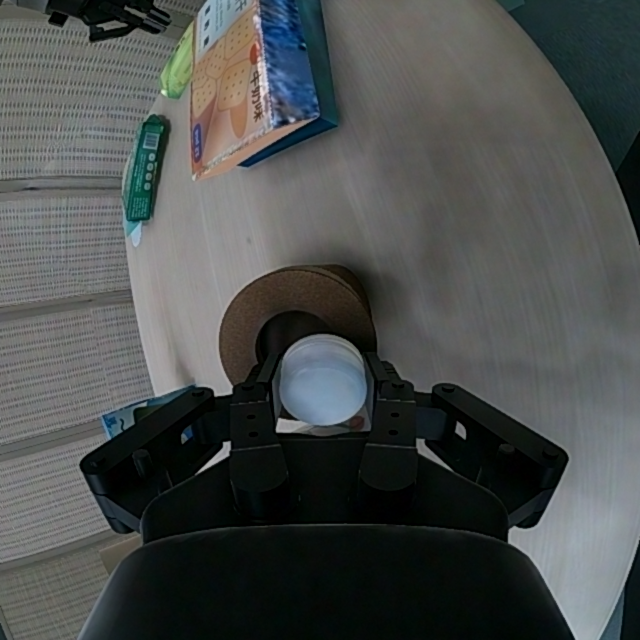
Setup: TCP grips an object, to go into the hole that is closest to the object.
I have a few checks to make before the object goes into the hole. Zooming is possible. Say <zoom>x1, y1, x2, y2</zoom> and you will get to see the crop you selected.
<zoom>220, 240, 430, 450</zoom>
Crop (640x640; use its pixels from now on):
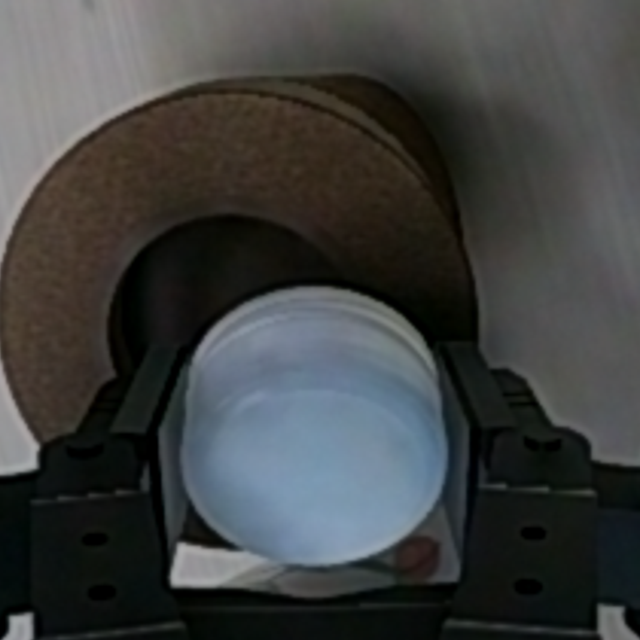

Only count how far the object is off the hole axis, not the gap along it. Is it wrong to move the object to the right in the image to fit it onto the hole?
Yes

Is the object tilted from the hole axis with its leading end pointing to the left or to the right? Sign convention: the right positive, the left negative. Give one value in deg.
-3

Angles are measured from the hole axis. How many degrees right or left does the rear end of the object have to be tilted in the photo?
3° left.

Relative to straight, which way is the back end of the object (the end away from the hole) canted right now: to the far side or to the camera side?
Far side

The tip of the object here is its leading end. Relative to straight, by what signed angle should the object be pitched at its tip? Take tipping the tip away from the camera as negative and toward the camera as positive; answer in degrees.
-13°

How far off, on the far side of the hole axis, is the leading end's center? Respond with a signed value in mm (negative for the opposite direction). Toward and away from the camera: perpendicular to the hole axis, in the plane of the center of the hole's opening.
4.5

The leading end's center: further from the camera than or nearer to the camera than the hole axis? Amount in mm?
Further, 4.5 mm

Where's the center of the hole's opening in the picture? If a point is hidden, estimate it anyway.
(231, 339)

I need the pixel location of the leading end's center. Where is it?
(312, 396)

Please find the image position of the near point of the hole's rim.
(249, 215)

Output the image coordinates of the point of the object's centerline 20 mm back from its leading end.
(314, 474)

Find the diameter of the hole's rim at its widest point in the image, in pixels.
253 px

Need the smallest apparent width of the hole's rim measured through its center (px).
237 px

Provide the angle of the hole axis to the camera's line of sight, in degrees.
20°

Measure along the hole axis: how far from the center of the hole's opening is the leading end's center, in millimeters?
8.9 mm

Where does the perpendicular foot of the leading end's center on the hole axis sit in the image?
(226, 357)

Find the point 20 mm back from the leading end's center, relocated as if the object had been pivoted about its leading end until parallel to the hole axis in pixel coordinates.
(311, 448)

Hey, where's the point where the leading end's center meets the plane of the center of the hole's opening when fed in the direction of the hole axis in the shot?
(313, 376)
